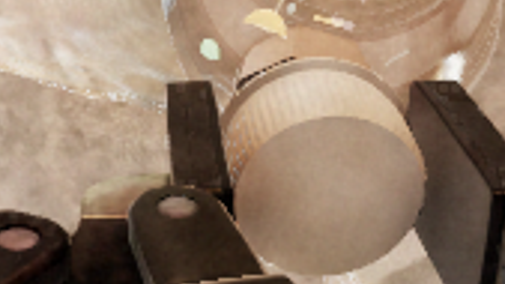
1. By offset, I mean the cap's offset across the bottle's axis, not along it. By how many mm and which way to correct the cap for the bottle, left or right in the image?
2.6 mm left
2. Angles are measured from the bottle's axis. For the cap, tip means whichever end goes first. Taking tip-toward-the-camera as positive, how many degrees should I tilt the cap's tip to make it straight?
5 degrees
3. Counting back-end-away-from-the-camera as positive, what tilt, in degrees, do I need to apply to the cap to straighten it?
5 degrees
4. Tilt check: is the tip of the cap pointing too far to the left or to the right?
left
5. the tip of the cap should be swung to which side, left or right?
right
